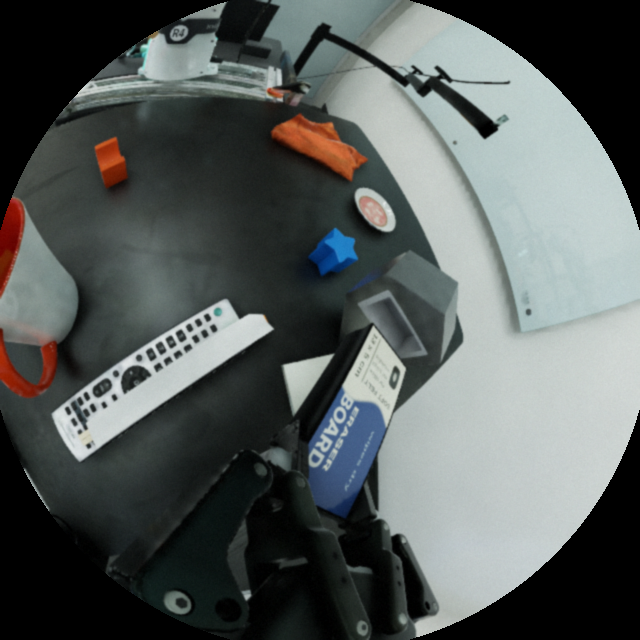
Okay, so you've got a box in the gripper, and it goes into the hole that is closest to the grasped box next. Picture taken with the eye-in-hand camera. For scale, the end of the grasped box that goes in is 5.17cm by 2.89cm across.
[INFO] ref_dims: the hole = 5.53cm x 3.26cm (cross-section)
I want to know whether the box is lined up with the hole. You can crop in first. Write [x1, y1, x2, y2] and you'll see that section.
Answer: [190, 190, 500, 500]
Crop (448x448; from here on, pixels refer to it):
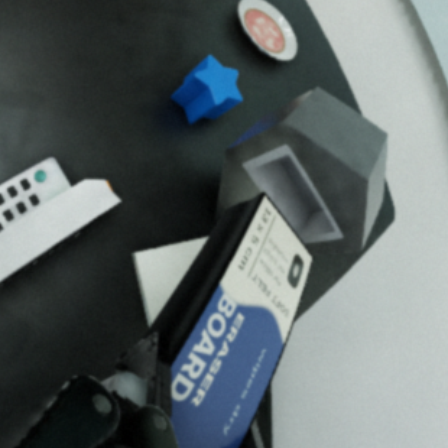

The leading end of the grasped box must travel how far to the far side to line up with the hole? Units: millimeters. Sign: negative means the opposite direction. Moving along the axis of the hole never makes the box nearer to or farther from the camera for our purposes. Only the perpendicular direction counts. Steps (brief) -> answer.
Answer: Leading end at (271, 232), hole at (293, 200)
Gap along the axis ≈ 23.6 mm
Pushed straight in, it lands at (290, 207)
Its miss has a component of 7.1 px to the far side
Scale that way ≈ 1.1 px/mm
Offset = 7.1 / 1.1 = 6.5 mm
=> -6.5

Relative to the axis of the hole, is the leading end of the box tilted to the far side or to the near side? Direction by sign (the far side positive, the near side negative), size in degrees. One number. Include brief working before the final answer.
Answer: If it were straight, the box would be seen about 55° from end-on
It's seen about 46° from end-on
Its tail end leans 55 - 46 = 9° to the near side, so its leading end points to the far side
=> +9

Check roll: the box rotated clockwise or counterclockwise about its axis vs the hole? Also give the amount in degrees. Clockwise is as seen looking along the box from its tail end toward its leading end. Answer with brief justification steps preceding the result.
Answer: Across its leading end, its midline runs from (244, 198) to (294, 262)
Matched to the hole, that would run from (244, 198) to (294, 263)
So it's rolled about 0°
=> 0°

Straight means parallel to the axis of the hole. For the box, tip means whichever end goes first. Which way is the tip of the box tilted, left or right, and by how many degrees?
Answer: Left, 10 degrees

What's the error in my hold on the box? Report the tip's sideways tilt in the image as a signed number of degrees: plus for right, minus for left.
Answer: -10°
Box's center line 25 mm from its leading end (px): (257, 264)
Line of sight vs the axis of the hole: 48°
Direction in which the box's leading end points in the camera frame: [0.45, -0.57, 0.69]
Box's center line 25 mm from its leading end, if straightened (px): (247, 263)
